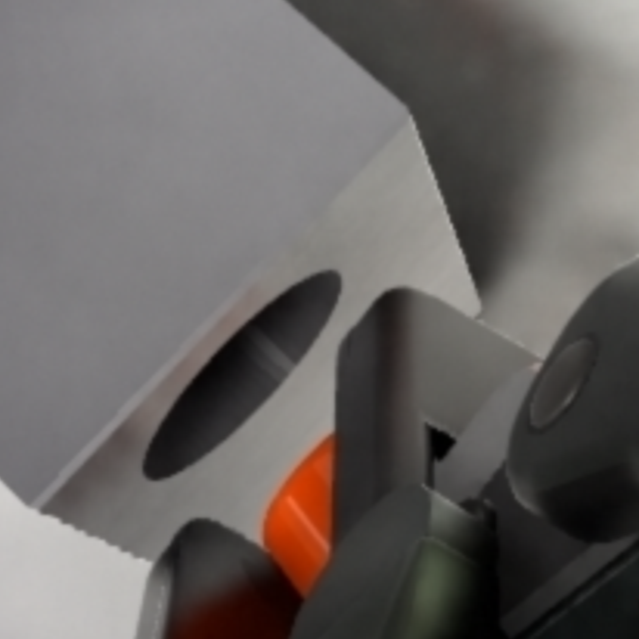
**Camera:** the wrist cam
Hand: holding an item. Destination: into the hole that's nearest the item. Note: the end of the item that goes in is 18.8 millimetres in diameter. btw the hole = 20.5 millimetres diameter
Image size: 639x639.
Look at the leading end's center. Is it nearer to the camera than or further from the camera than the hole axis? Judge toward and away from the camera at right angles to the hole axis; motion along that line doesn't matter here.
Further
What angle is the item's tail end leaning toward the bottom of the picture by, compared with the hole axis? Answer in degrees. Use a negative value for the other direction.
5
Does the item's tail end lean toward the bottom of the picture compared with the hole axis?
Yes
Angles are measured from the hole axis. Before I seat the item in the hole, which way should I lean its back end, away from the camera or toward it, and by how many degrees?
Away from the camera, by 8 degrees.
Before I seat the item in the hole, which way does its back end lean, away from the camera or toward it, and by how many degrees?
Toward the camera, by 8 degrees.
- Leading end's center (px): (347, 468)
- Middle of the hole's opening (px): (244, 376)
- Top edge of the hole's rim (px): (340, 274)
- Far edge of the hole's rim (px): (268, 398)
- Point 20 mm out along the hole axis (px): (441, 561)
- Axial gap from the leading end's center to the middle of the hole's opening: 9.8 mm
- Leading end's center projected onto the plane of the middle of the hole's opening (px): (254, 380)
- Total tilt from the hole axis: 10 degrees
